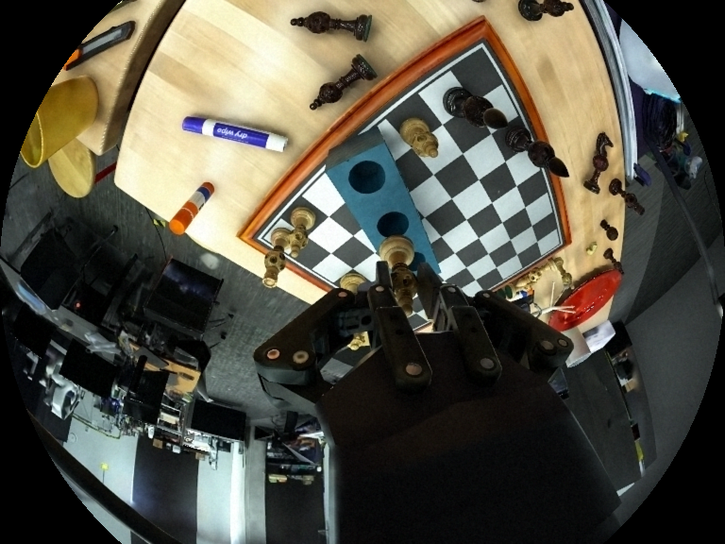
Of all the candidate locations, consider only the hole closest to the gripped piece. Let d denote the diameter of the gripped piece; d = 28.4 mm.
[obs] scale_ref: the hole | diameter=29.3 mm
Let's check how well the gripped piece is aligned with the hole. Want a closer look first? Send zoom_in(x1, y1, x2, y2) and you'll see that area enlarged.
zoom_in(320, 170, 500, 350)
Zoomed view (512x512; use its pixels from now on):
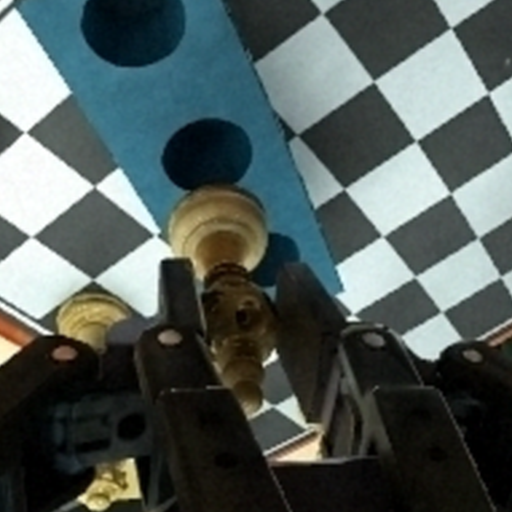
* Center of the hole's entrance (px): [207, 157]
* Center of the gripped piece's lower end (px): [217, 225]
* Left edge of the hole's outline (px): [162, 167]
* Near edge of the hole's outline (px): [198, 119]
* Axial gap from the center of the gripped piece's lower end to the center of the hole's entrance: 35.5 mm
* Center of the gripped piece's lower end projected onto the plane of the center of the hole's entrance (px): [200, 152]
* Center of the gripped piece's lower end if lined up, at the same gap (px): [225, 230]
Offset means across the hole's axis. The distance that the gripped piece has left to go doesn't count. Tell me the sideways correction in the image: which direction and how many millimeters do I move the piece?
Right, 1.9 mm
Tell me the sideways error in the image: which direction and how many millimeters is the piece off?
Left, 1.9 mm
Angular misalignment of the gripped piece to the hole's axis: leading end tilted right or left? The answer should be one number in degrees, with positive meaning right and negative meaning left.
1
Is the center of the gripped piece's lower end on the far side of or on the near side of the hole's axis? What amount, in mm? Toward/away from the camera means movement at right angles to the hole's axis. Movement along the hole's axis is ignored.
Near side, 2.4 mm
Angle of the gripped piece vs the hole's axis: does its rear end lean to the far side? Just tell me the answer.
No
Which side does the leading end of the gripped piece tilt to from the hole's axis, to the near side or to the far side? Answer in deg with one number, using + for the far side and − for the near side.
8
